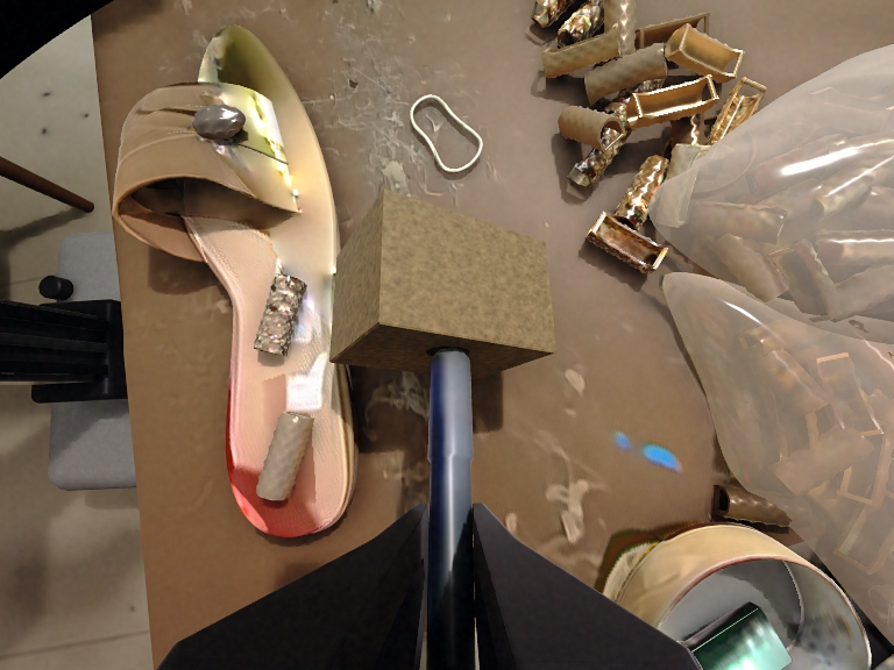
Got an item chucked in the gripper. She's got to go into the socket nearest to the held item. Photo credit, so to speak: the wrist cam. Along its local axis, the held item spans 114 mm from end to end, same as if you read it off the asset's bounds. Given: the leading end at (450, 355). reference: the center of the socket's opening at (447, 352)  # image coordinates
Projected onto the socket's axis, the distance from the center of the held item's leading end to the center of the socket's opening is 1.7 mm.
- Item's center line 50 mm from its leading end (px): (450, 516)
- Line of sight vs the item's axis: 61°
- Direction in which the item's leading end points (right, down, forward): [0.00, -0.85, 0.52]
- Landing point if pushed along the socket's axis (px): (450, 350)
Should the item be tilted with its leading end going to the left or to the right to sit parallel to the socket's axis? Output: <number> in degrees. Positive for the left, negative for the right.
1
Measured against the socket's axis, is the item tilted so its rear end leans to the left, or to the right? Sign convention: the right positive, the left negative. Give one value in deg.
-1
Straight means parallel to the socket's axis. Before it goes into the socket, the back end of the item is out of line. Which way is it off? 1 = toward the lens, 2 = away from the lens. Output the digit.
1
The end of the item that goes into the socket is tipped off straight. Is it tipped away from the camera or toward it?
away
